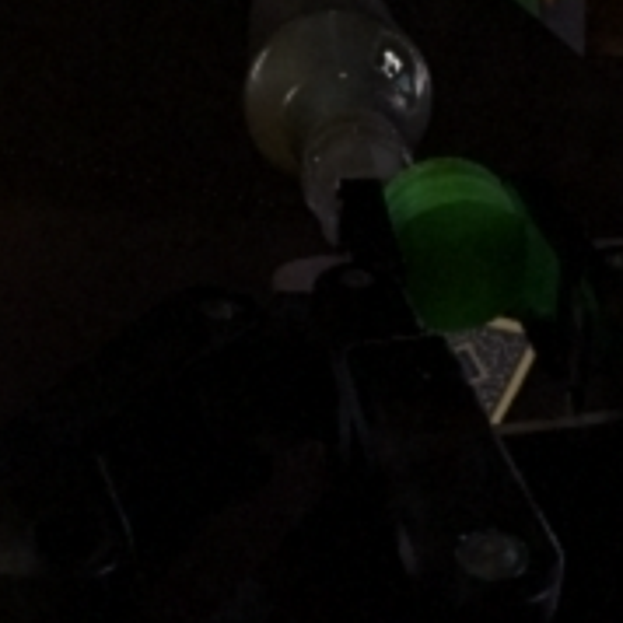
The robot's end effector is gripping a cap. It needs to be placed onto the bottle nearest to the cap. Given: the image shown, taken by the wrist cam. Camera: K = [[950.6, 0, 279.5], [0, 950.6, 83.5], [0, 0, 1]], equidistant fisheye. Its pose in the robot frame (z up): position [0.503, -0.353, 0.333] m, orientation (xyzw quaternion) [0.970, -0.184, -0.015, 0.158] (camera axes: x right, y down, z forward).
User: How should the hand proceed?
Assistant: Shift the cap 1.3 cm left and 0.4 cm away from the camera. Then guide it straight on.

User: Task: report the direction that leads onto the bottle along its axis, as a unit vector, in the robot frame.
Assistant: [0.00, 0.00, -1.00]

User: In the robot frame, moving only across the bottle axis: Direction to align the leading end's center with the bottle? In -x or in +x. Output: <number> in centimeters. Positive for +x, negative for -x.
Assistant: -1.3

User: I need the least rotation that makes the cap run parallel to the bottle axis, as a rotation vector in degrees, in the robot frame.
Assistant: [0, 0, 0]

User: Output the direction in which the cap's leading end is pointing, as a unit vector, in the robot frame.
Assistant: [0.00, -0.01, -1.00]
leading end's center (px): [441, 222]
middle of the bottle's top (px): [367, 212]
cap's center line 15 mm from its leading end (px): [457, 262]
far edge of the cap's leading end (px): [458, 279]
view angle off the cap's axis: 28°
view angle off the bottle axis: 27°
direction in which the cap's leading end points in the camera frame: [-0.02, -0.31, 0.95]
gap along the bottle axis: 2.2 cm
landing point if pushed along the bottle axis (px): [421, 173]
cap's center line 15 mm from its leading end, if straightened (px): [457, 262]
